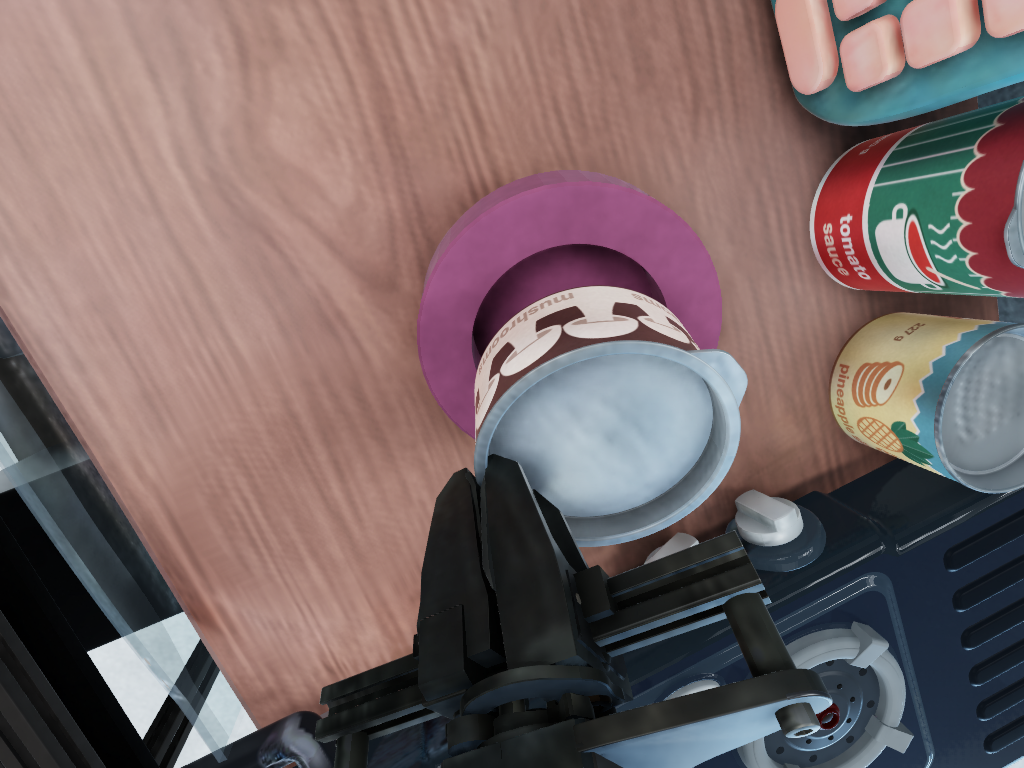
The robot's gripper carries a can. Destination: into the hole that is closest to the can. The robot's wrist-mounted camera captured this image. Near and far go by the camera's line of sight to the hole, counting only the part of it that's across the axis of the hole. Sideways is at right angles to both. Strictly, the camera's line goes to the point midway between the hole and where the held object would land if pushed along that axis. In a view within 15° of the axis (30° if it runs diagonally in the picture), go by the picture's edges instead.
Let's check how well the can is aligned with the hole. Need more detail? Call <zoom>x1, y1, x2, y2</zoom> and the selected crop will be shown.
<zoom>350, 130, 720, 500</zoom>
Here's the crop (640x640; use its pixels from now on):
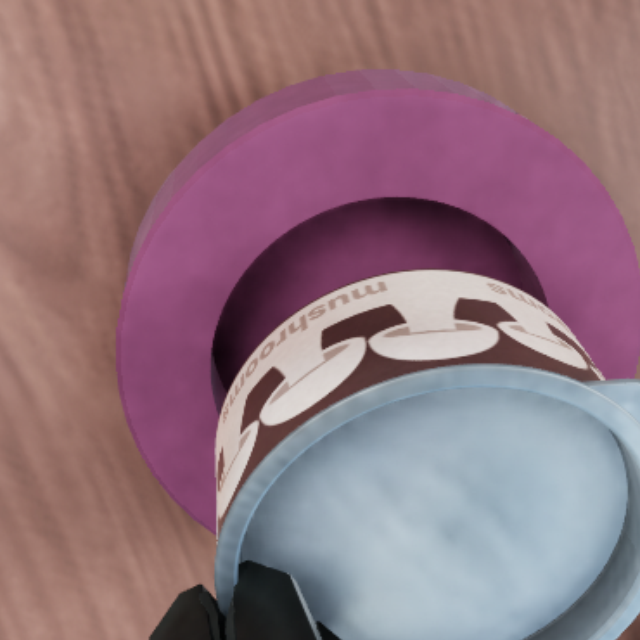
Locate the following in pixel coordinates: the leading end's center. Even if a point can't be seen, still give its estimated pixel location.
(405, 443)
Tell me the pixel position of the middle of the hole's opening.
(382, 368)
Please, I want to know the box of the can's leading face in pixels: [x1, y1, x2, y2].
[215, 266, 594, 584]
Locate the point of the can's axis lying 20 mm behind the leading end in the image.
(430, 516)
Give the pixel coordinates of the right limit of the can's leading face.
(591, 377)
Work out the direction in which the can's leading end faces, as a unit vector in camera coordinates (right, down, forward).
[-0.08, -0.56, 0.83]
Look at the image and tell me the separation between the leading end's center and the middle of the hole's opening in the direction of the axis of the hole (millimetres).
27
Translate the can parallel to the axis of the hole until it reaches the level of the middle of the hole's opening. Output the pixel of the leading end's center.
(380, 375)
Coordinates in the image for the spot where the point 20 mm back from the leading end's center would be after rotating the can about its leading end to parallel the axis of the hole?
(429, 509)
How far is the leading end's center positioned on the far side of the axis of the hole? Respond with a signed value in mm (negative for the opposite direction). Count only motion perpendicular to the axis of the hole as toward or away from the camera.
1
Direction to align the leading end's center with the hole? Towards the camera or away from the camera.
towards
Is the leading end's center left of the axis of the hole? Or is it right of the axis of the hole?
left
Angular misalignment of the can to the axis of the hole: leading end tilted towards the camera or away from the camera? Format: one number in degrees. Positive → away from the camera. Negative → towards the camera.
-4.3
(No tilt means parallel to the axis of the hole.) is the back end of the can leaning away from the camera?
yes
